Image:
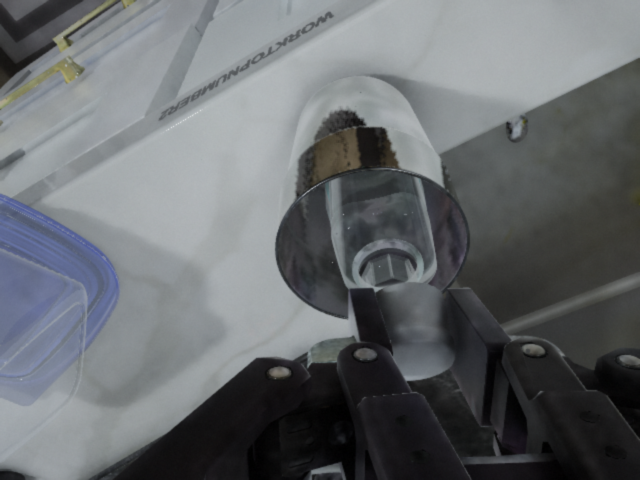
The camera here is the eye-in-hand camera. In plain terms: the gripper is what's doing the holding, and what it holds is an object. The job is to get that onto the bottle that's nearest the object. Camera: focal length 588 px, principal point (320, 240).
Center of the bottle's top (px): (392, 296)
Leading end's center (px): (404, 304)
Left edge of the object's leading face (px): (365, 309)
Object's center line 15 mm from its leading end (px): (411, 350)
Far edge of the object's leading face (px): (407, 323)
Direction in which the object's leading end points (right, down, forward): [-0.05, -0.78, 0.63]
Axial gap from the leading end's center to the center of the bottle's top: 14.8 mm
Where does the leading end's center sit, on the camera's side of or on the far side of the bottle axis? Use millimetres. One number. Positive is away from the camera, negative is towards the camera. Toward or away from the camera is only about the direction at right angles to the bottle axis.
-10.1
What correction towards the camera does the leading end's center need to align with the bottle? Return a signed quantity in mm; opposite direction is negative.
-10.1
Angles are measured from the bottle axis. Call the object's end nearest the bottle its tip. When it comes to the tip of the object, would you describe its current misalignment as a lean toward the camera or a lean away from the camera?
Toward
